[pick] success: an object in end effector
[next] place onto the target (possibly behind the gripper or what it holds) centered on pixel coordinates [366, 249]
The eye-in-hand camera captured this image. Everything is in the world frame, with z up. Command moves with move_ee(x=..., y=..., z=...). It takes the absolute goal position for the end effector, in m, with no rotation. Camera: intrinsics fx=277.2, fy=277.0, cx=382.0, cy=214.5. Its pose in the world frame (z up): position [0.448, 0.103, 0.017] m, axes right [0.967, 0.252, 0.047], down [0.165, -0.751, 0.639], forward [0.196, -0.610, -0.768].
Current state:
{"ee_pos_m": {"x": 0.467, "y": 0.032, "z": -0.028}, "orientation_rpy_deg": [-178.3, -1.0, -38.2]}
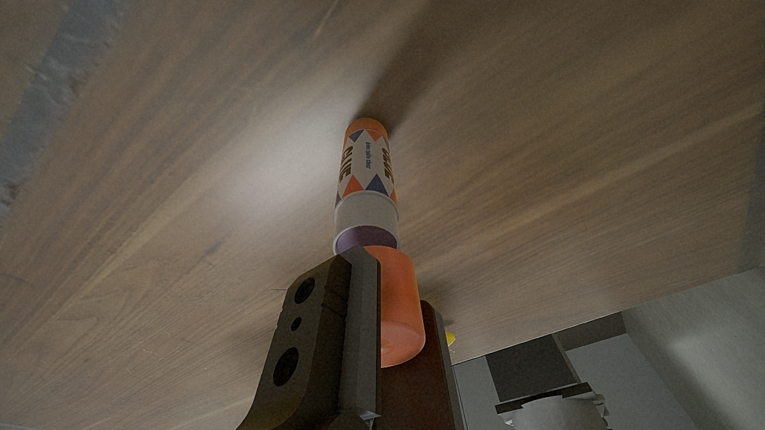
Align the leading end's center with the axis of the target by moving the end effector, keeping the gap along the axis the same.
move_ee(x=0.465, y=0.032, z=-0.028)
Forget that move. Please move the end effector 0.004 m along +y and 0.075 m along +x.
move_ee(x=0.542, y=0.036, z=-0.028)
